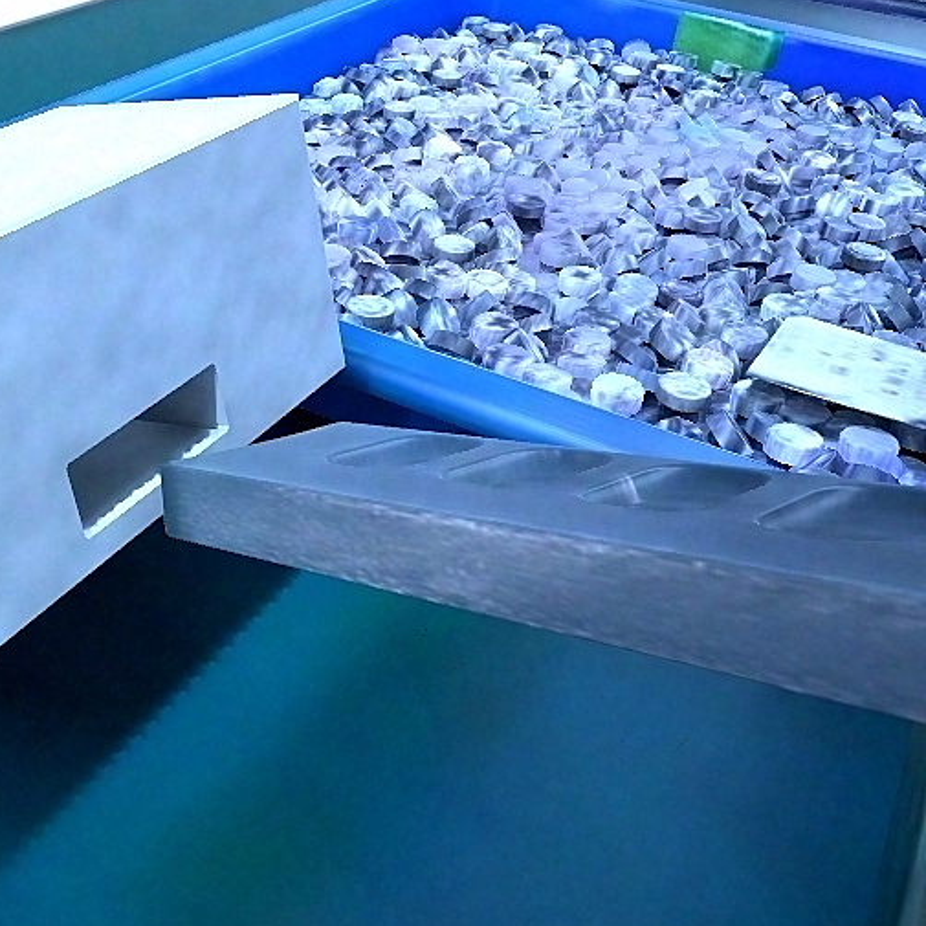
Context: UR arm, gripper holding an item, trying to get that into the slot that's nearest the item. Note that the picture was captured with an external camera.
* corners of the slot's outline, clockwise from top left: (65, 465), (214, 361), (229, 429), (86, 541)
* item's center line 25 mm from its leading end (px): (383, 496)
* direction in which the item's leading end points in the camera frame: [-0.68, -0.06, 0.73]
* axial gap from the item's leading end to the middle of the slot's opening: 21.1 mm
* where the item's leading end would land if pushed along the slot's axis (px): (144, 459)
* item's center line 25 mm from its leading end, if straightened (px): (413, 497)
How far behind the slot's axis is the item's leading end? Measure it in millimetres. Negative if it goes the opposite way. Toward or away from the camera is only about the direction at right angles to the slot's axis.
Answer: -1.9
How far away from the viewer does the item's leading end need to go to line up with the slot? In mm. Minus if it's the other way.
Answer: 1.9
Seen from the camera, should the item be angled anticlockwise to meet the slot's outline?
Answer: Yes
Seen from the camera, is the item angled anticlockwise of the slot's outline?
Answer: No
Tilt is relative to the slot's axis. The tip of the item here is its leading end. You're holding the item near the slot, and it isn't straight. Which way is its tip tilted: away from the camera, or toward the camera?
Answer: away
